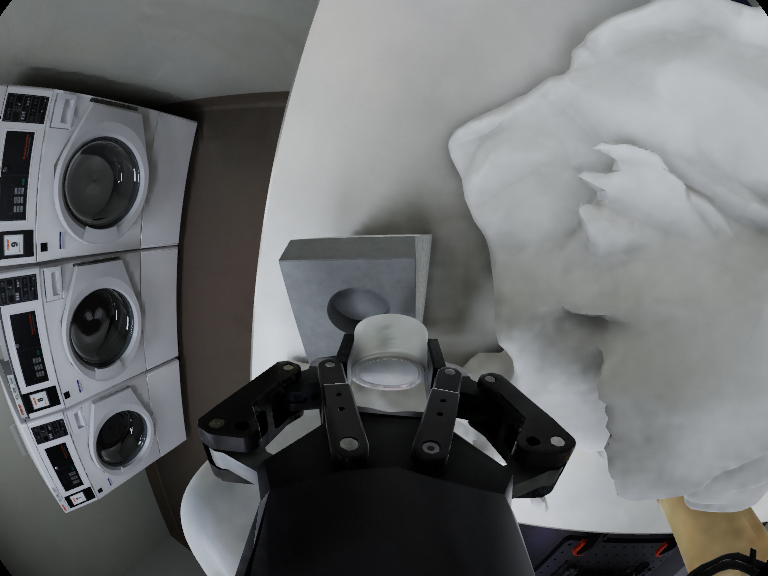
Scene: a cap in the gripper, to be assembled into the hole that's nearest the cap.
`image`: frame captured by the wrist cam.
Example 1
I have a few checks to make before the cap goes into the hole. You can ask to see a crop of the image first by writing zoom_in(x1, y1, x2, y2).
zoom_in(270, 220, 520, 470)
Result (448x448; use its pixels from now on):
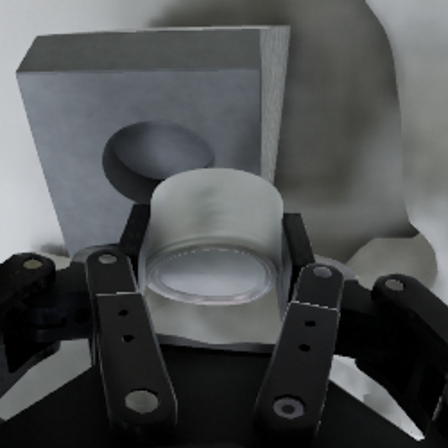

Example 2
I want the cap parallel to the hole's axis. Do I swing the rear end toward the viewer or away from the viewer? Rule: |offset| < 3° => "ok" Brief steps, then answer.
Leading end at [217, 207]
20 mm back along its center line: [214, 259]
If it were straight, that would be at [214, 253]
The difference has a component of 6.6 px away from the viewer
At about 2.03 px/mm, that's 6.6 / 2.03 = 3.3 mm
Its rear end leans asin(3.3 / 20) = 9° that way, so its leading end points toward the viewer
Final answer: toward

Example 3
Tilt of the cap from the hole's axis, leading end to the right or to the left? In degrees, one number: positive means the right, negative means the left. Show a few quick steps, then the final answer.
Leading end at [217, 207]
20 mm back along its center line: [214, 259]
If it were straight, that would be at [214, 253]
The difference has a component of 1.0 px to the right
At about 3.19 px/mm, that's 1.0 / 3.19 = 0.3 mm
Its rear end leans asin(0.3 / 20) = 1° that way, so its leading end points to the left
Final answer: -1

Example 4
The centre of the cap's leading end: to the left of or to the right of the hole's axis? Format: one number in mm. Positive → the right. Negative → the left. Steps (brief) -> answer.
Leading end at [217, 207], hole at [159, 167]
Gap along the axis ≈ 32.3 mm
Pushed straight in, it lands at [220, 146]
Its miss has a component of 58.2 px to the right
Scale that way ≈ 2.6 px/mm
Offset = 58.2 / 2.6 = 22.4 mm
Final answer: 22.4

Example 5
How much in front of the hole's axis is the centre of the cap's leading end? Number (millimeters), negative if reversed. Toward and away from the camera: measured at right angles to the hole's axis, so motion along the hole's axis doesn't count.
13.8

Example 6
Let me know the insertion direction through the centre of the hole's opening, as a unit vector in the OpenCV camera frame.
[0.05, -0.60, 0.80]

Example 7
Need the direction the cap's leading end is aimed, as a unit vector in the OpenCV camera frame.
[0.05, -0.73, 0.68]
